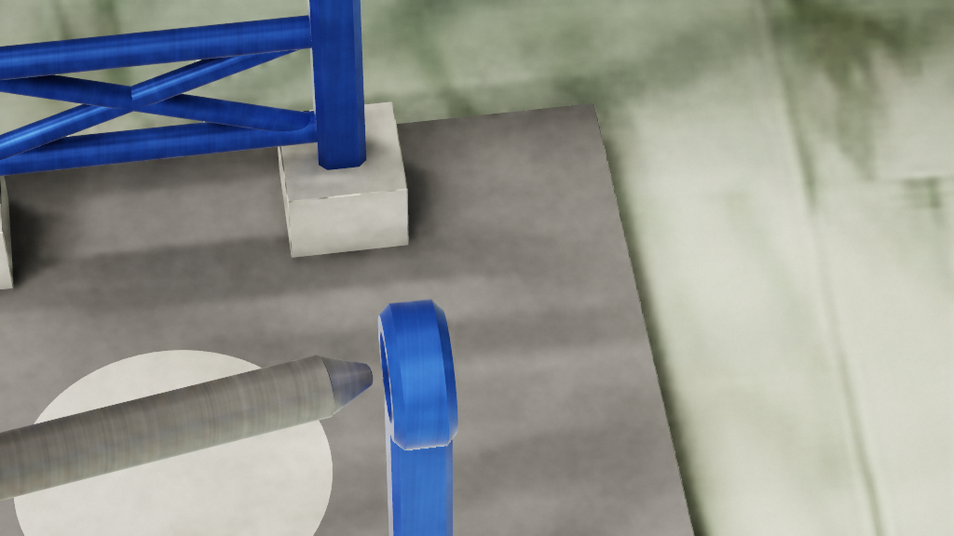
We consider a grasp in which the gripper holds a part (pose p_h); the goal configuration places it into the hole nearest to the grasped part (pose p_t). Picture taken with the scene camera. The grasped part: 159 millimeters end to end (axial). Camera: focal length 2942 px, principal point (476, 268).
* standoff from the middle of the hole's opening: 3 mm
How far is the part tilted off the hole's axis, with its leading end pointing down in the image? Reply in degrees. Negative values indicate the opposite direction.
-7.3
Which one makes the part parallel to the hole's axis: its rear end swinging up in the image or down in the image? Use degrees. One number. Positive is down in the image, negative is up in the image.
-7.3
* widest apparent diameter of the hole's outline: 88 px
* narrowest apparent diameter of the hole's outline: 5 px
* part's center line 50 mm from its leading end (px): (113, 438)
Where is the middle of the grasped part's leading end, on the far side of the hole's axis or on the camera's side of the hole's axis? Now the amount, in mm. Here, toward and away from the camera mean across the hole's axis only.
Can't tell exactly from this view: probably between 6 mm to the camera's side and 7 mm to the far side. I'd look again from closer, or from another side.
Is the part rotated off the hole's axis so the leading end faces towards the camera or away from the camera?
away
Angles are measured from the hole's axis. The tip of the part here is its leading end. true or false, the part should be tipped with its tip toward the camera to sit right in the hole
true
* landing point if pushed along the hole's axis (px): (385, 372)
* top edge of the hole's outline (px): (381, 334)
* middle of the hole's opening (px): (386, 378)
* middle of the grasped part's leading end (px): (369, 374)
